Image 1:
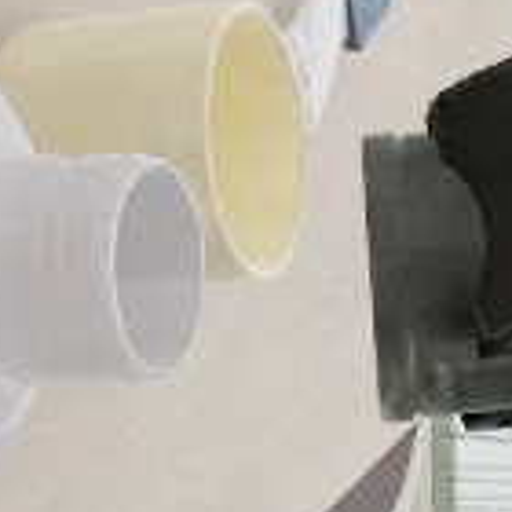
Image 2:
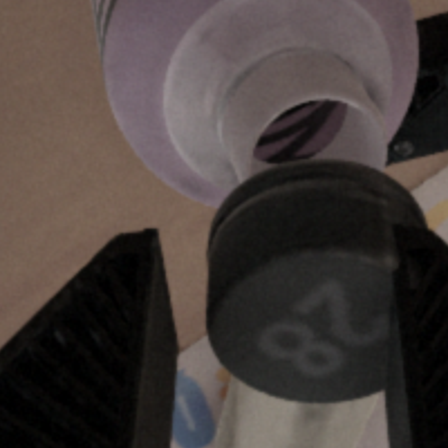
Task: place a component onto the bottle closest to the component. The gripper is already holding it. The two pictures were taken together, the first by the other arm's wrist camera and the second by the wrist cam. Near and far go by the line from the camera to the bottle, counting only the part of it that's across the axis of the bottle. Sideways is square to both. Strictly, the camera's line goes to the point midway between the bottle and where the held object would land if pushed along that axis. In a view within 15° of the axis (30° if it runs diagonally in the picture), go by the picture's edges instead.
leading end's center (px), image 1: (371, 279)
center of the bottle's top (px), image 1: (161, 268)
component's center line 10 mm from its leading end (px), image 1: (465, 272)
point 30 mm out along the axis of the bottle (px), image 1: (432, 264)
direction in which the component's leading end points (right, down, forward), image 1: [-0.98, 0.08, 0.19]
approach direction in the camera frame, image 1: [-0.89, 0.04, 0.45]
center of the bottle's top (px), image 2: (316, 161)
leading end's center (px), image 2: (317, 243)
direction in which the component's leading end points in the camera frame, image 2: [0.02, -0.65, 0.76]
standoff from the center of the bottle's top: 22.1 mm
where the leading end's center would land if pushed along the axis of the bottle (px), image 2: (282, 169)
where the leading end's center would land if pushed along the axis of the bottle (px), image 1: (182, 280)
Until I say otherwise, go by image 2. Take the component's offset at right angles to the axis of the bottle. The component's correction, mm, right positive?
5.5 mm
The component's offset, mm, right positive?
-5.5 mm
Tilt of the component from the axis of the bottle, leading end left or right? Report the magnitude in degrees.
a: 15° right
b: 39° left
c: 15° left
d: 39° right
a
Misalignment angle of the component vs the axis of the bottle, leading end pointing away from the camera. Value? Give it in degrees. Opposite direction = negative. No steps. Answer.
-3
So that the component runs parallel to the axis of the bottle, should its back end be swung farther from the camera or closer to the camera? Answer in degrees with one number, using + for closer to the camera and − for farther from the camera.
3
